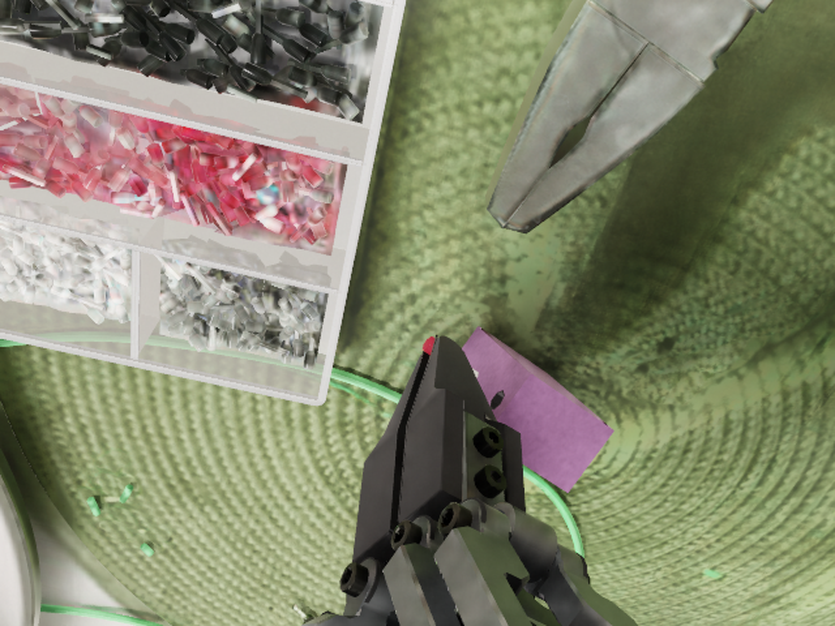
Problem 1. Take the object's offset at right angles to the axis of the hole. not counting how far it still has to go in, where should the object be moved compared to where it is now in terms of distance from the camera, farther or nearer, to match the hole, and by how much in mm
nearer, 4.2 mm
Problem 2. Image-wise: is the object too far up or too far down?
Too far up
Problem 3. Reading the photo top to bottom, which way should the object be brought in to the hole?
Toward the bottom
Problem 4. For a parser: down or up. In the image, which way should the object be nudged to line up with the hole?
down
